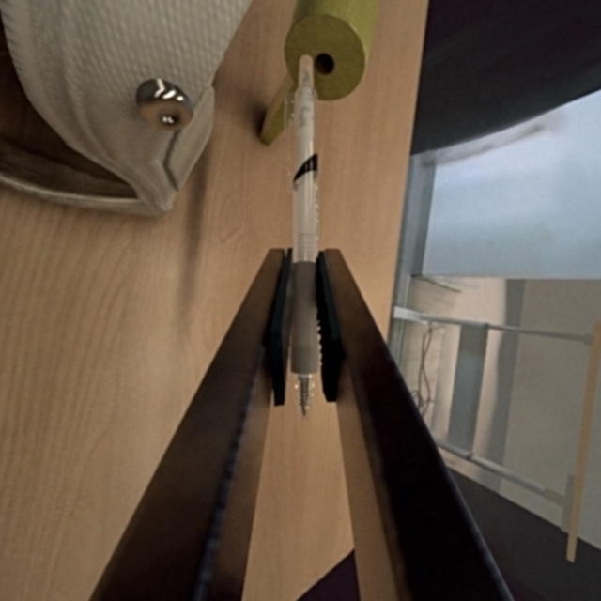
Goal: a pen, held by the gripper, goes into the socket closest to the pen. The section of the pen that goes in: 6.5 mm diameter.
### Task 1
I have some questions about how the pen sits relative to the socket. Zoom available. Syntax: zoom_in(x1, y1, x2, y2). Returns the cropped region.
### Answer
zoom_in(230, 0, 410, 180)
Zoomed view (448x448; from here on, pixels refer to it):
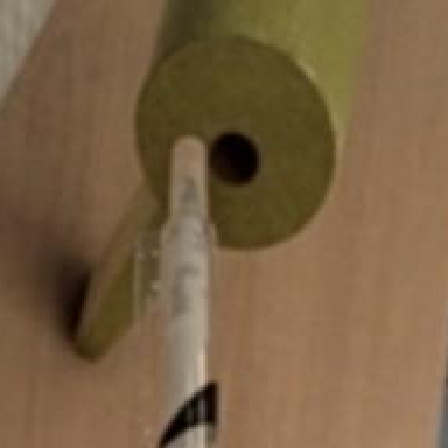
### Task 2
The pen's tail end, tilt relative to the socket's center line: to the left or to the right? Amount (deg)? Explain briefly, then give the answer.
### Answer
Leading end at (188, 152)
30 mm back along its center line: (188, 315)
If it were straight, that would be at (150, 313)
The difference has a component of 37.9 px to the right
At about 6.09 px/mm, that's 37.9 / 6.09 = 6.2 mm
Its tail end leans asin(6.2 / 30) = 12° that way, so its leading end points to the left
Answer: right, 12°
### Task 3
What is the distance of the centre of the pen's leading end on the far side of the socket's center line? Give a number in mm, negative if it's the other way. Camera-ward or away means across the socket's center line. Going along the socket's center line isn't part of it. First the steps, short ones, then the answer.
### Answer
Leading end at (188, 152), socket at (234, 160)
Gap along the axis ≈ 9.0 mm
Pushed straight in, it lands at (199, 105)
Its miss has a component of 37.9 px nearer to the camera
Scale that way ≈ 5.86 px/mm
Offset = 37.9 / 5.86 = 6.5 mm
Answer: -6.5
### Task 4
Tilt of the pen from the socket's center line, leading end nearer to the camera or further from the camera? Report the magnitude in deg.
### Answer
further, 3°
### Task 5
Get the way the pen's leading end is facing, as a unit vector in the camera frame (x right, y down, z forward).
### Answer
[0.00, -1.00, 0.09]
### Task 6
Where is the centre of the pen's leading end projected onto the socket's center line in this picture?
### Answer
(223, 204)
